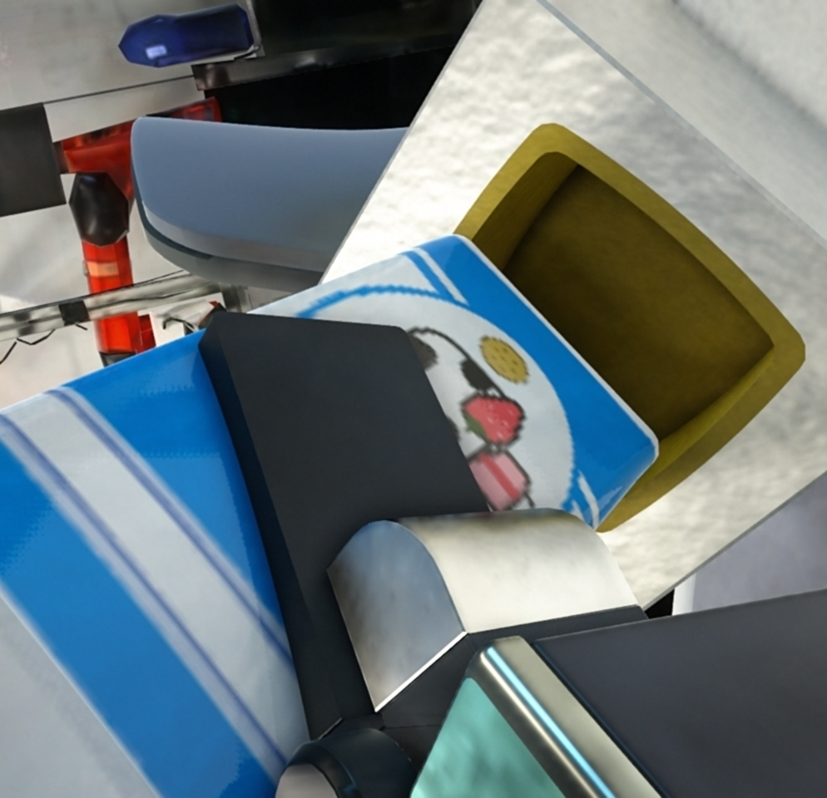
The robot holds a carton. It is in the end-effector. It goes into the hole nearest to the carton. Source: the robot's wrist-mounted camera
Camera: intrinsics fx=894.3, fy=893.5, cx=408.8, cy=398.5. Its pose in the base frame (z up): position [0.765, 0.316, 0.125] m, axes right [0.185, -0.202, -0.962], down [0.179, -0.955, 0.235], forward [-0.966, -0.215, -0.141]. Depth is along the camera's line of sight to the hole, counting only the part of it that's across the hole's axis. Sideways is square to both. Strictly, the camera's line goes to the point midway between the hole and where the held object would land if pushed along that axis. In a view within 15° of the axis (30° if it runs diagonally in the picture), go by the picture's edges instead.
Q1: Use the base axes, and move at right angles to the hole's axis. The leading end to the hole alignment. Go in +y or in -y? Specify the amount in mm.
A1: +y, 6 mm

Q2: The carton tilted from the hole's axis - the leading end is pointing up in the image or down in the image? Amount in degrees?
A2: Down, 1 degree

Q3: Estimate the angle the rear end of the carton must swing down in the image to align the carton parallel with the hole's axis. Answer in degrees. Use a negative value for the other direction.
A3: 1

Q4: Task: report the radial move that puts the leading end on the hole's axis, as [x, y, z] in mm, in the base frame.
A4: [8.1, 6.1, -7.3]

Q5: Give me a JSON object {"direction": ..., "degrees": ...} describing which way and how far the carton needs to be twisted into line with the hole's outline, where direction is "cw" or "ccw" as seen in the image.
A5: {"direction": "ccw", "degrees": 2}

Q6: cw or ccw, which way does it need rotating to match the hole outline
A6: ccw

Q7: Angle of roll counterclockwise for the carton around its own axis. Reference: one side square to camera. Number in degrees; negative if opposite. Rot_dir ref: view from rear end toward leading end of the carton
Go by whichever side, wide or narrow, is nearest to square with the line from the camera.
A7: 8

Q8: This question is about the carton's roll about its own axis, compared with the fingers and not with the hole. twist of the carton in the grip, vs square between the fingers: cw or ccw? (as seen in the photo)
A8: cw

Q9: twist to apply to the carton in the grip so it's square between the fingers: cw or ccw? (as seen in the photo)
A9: ccw

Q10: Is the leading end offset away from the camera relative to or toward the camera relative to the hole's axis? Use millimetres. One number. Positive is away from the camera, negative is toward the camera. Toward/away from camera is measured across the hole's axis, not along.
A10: 12

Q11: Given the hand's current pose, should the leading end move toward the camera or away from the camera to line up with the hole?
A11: Toward

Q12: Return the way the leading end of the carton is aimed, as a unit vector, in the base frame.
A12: [-0.69, 0.06, -0.72]
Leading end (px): [482, 415]
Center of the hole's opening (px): [575, 343]
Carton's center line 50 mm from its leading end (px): [236, 596]
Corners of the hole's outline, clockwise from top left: [550, 127], [801, 350], [596, 529], [401, 339]
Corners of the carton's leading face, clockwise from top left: [460, 223], [672, 442], [500, 582], [332, 394]
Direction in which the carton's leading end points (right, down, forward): [0.55, -0.35, 0.76]
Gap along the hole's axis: 11 mm
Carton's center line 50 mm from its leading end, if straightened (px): [244, 606]
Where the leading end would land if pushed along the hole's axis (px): [517, 387]
